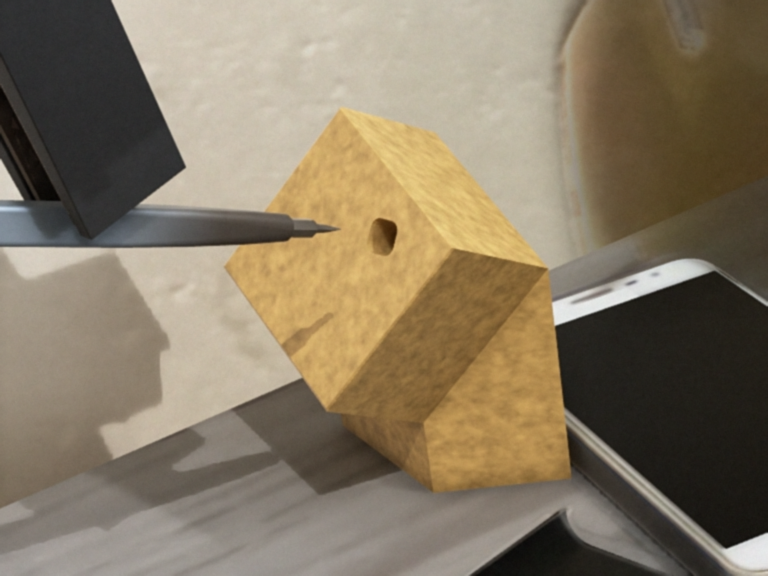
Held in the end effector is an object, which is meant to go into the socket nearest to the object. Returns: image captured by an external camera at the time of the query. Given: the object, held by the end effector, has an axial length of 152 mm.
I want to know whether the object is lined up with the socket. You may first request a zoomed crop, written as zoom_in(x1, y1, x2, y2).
zoom_in(200, 70, 540, 410)
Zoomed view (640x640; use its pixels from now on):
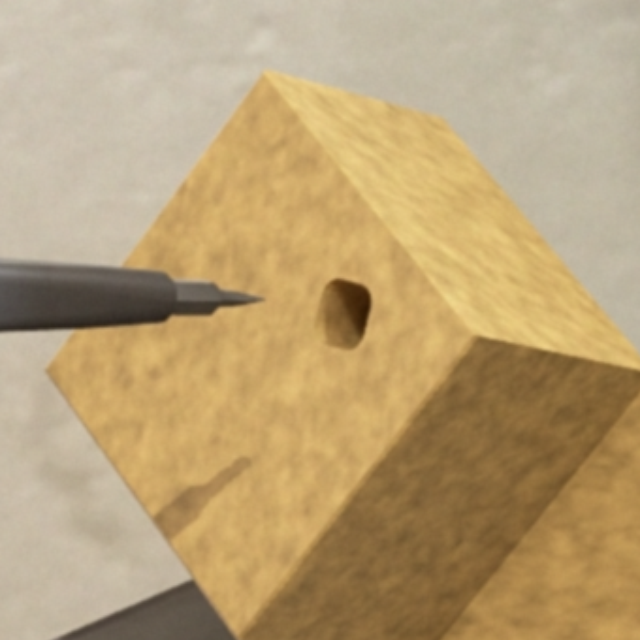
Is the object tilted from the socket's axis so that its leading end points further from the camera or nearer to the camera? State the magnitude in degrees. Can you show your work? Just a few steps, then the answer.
If it were straight, the object would be seen about 42° from end-on
It's seen about 51° from end-on
Its back end leans 51 - 42 = 9° further from the camera, so its leading end points nearer to the camera
Final answer: 9 degrees nearer
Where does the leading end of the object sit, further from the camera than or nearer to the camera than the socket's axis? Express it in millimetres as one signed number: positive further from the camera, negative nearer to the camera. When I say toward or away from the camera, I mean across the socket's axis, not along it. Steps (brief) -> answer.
Leading end at (259, 298), socket at (342, 314)
Gap along the axis ≈ 28.1 mm
Pushed straight in, it lands at (409, 330)
Its miss has a component of 68.8 px nearer to the camera
Scale that way ≈ 6.08 px/mm
Offset = 68.8 / 6.08 = 11.3 mm
Final answer: -11.3
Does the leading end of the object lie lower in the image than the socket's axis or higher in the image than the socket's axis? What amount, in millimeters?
0.2 mm lower
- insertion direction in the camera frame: [0.64, 0.12, 0.76]
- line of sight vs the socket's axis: 41 degrees
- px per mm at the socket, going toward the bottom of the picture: 8.0
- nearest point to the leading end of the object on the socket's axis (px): (192, 282)
